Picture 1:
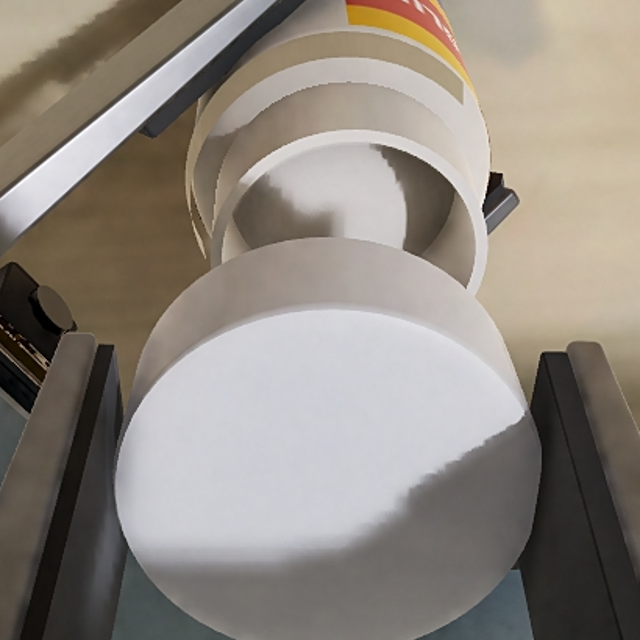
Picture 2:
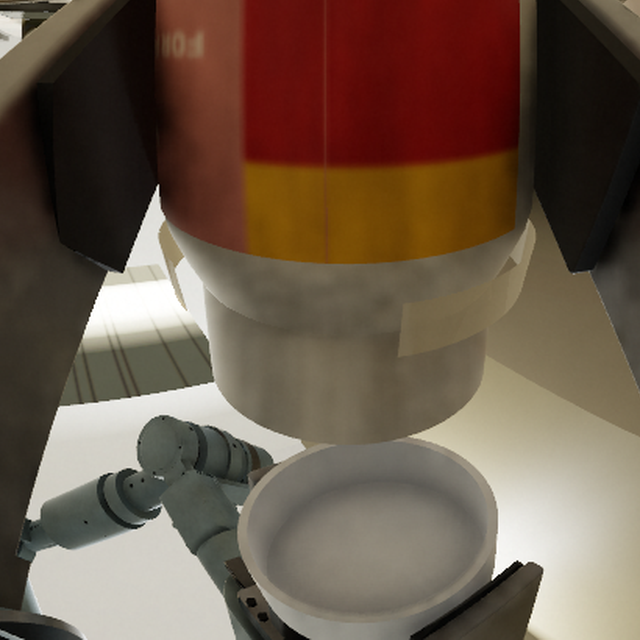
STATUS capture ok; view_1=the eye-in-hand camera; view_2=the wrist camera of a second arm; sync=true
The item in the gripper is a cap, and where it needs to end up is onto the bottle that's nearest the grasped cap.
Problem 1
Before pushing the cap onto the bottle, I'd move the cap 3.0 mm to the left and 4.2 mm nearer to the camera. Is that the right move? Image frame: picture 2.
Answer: Not yet. That move goes the wrong way. Swing the cap's rear end 7° to the left and 5° nearer to the camera, pivoting on its leading end. Move the cap 3.0 mm to the left and 4.2 mm further from the camera. Then guide it straight on.
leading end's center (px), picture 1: (323, 415)
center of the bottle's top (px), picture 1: (348, 260)
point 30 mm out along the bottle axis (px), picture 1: (357, 369)
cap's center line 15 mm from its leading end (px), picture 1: (326, 479)
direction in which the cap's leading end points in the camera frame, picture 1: [0.00, -0.52, 0.86]
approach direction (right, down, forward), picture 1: [0.00, -0.63, 0.77]
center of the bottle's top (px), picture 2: (348, 358)
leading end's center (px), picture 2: (365, 517)
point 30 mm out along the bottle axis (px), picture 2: (350, 473)
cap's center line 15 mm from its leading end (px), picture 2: (373, 550)
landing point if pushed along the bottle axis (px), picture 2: (366, 371)
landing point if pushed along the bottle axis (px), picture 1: (317, 260)

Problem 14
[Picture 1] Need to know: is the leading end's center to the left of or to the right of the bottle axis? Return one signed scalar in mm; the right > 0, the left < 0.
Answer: -5.1

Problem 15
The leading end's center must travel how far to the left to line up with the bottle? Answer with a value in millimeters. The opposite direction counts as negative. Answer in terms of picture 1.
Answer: -5.1
